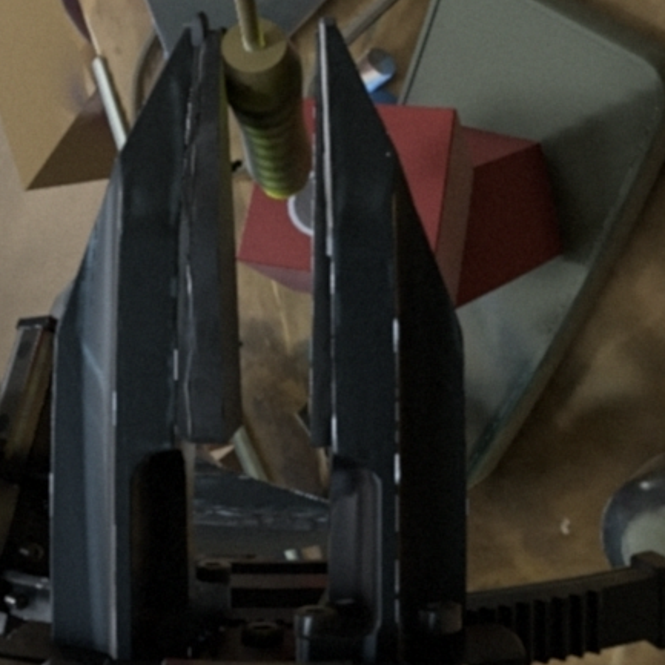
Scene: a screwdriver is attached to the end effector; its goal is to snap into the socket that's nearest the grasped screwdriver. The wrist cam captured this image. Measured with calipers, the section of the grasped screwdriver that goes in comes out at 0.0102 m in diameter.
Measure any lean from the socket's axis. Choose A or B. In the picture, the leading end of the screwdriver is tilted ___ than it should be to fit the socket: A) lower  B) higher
A

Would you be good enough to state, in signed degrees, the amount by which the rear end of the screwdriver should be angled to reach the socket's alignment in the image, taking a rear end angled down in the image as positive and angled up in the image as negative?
+8°

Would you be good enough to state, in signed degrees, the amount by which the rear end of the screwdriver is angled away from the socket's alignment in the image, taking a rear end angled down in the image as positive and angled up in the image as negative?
-8°

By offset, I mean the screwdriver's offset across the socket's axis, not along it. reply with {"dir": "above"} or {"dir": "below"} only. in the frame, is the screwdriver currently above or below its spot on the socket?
{"dir": "below"}

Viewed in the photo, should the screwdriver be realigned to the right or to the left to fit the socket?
Left

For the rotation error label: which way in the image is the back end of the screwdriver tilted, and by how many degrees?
Right, 10°

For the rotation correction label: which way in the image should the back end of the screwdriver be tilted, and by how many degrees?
Left, 10°
